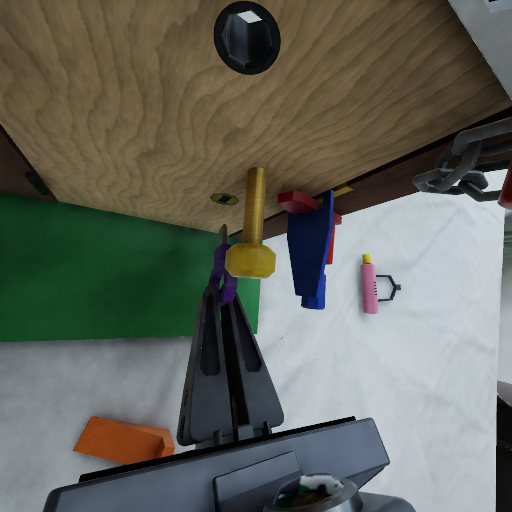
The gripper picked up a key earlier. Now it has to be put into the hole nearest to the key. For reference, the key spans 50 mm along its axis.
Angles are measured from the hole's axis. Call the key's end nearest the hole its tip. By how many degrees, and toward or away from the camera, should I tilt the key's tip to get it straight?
13 degrees, toward the camera.
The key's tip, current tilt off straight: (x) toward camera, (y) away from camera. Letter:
y
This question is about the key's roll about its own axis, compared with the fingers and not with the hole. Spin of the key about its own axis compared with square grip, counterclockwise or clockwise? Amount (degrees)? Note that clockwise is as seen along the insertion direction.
Unclear from this view: probably between 8° clockwise and 26° counterclockwise. A closer look or another angle would help.
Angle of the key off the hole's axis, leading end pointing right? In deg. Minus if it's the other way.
-4
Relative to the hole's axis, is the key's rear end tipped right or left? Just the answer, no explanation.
right
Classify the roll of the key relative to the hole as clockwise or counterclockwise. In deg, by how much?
Unclear from this view: somewhere between 4° clockwise and 29° counterclockwise. A closer look or another angle would help.
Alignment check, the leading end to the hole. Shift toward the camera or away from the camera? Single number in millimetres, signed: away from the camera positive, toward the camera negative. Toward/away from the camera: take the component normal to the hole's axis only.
+7
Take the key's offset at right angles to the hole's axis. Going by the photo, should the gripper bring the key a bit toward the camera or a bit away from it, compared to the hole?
A bit away from the camera, 7 mm.
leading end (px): (222, 226)
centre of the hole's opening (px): (224, 199)
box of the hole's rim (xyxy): [218, 195, 231, 202]
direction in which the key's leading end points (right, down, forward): [-0.03, -0.93, 0.36]
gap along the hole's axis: 21 mm
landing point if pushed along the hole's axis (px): (226, 195)
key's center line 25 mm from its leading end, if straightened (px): (218, 264)
